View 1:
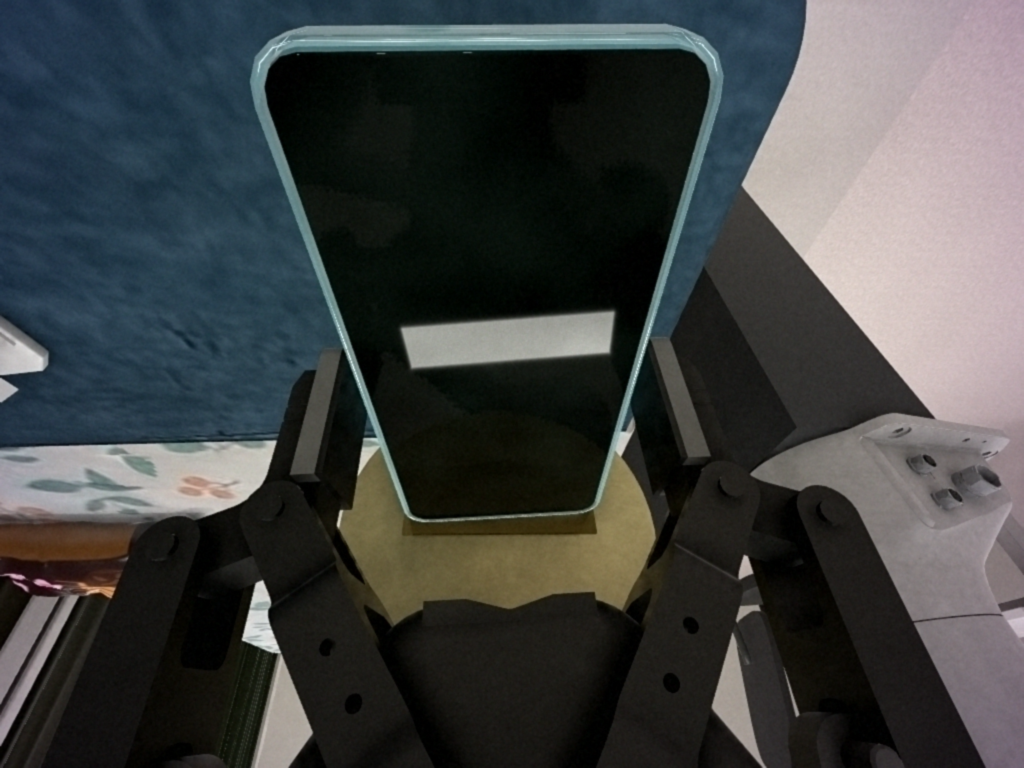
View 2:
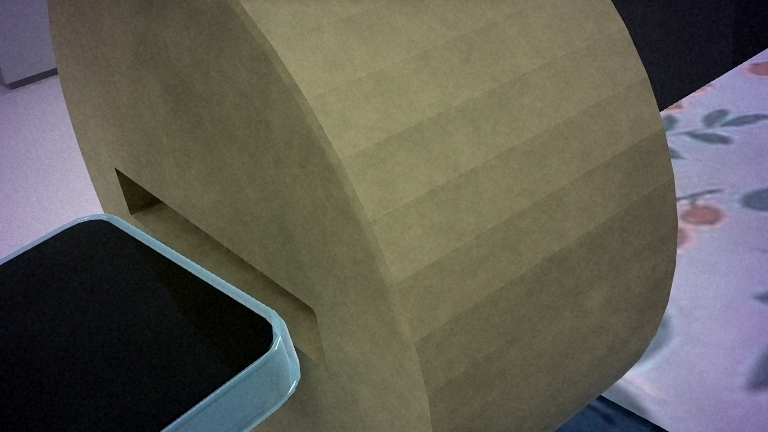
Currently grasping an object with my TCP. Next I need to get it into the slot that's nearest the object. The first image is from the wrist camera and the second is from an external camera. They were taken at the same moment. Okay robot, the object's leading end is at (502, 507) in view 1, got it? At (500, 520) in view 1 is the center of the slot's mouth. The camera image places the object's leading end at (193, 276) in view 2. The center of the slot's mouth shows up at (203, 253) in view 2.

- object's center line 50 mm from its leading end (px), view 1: (501, 433)

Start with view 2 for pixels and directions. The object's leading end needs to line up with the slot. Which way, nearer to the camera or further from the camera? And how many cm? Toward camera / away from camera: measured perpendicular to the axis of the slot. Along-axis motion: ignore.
nearer, 0.28 cm

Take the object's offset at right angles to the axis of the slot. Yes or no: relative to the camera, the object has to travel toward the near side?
Yes

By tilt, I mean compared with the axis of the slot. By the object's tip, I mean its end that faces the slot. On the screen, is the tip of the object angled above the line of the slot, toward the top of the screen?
Yes

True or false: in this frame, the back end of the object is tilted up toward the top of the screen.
False
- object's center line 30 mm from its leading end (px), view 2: (49, 368)
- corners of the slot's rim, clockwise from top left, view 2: (114, 166), (314, 310), (328, 372), (130, 215)
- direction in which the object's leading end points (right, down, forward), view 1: [0.00, 0.69, 0.72]
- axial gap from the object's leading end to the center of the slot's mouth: 0.30 cm
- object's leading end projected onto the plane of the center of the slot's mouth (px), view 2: (207, 269)

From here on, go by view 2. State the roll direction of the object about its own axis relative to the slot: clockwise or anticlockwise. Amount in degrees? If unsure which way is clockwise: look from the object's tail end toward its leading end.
anticlockwise, 1°

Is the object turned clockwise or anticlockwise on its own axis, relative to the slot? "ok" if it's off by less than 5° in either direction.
ok
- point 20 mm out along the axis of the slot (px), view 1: (504, 499)

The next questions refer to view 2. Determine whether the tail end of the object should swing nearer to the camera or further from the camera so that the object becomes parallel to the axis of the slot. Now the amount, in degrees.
further, 1°
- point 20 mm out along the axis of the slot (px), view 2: (104, 301)
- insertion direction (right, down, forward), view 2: [0.77, -0.41, 0.49]
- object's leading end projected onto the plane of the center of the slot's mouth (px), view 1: (502, 510)
